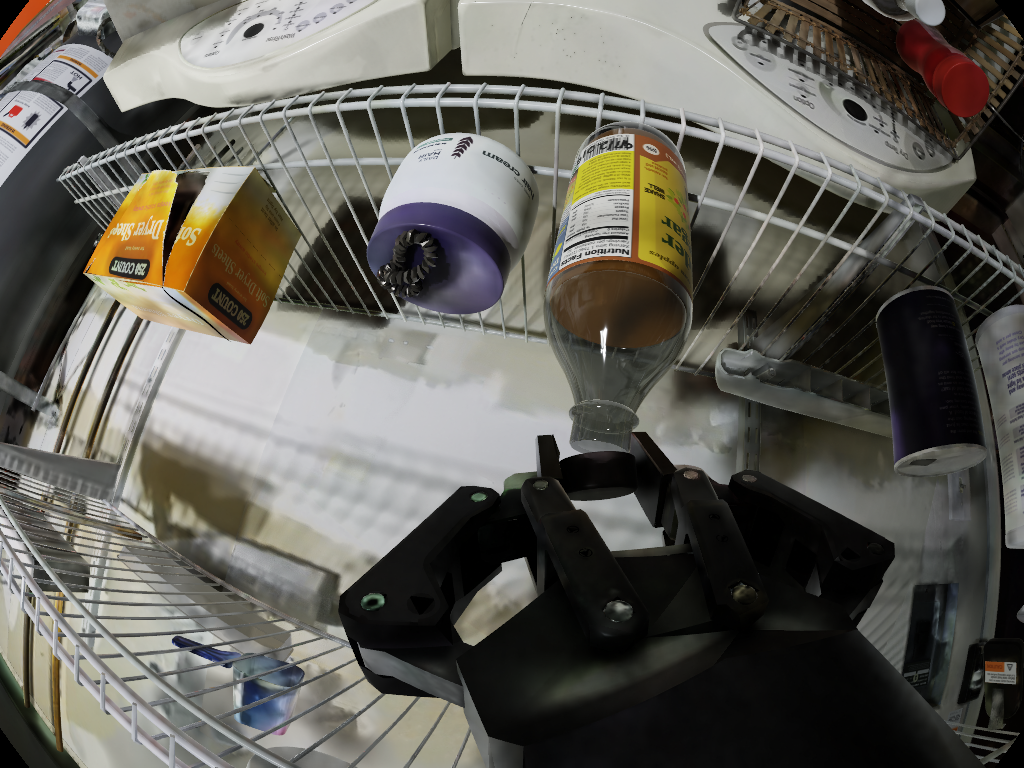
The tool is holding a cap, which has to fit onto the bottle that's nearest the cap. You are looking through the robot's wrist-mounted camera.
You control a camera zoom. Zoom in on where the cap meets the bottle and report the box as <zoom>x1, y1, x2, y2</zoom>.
<zoom>520, 400, 650, 530</zoom>
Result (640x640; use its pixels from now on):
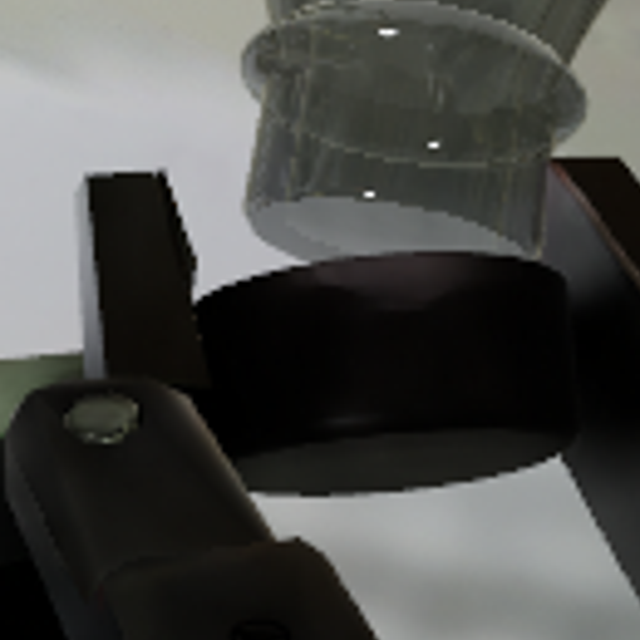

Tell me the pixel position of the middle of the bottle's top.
(386, 246)

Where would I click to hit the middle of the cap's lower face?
(374, 304)

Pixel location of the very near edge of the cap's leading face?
(384, 251)

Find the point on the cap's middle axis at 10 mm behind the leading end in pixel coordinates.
(384, 430)

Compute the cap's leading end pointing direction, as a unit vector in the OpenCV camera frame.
[-0.02, -0.91, 0.42]

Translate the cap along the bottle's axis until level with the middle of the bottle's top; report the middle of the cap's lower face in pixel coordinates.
(388, 225)

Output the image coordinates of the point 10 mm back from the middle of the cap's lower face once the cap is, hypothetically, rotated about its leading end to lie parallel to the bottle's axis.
(351, 428)

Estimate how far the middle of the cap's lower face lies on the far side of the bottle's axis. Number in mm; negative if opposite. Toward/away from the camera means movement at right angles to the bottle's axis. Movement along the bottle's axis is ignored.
-5.8

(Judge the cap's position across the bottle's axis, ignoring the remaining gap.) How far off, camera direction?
5.8 mm too close to the camera.

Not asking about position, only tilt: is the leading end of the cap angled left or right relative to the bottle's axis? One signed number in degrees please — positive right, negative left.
-15

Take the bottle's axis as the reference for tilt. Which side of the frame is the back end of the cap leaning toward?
Right
